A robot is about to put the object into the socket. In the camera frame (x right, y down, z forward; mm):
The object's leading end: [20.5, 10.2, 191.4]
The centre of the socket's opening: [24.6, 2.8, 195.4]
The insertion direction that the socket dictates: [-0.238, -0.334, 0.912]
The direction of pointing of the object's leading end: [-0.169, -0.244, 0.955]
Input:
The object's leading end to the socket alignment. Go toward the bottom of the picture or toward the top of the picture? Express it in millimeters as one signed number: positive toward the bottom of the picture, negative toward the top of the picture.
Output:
-6
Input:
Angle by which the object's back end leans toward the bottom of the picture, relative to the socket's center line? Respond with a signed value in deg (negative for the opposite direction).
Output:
-6
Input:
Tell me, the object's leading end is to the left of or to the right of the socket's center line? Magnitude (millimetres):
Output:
5 mm left
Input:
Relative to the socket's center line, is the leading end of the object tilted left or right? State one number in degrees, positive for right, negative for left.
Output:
4
